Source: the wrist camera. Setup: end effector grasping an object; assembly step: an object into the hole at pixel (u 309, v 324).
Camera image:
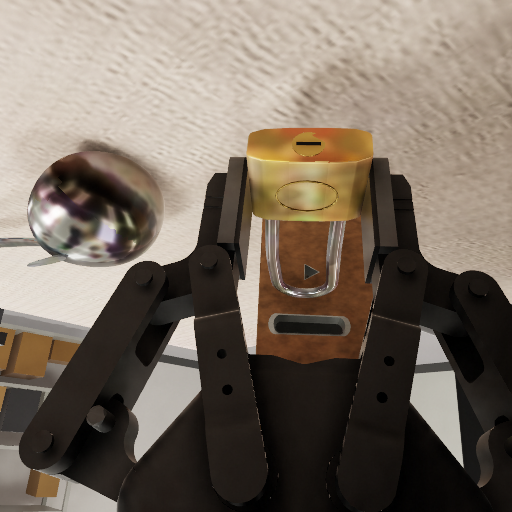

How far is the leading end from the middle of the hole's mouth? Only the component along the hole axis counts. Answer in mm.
Can't tell exactly when looking along the axis: roughly 6 to 31 mm. A look from the side would help.
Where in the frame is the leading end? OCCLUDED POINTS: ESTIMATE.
x=304, y=295
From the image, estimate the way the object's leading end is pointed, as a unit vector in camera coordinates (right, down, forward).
[0.07, 0.54, 0.84]
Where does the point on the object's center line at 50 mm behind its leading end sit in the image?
x=306, y=237
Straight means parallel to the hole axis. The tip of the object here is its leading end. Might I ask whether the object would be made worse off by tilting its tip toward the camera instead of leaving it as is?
Yes
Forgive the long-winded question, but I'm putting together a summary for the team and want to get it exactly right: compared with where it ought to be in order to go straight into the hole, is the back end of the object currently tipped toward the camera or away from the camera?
Away
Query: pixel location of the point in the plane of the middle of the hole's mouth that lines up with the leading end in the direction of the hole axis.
x=304, y=303
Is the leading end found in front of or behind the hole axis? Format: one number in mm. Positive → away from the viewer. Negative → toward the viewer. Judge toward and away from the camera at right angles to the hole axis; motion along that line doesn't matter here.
10.9
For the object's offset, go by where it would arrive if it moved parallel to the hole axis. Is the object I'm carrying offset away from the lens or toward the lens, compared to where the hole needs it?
It's offset away from the lens.
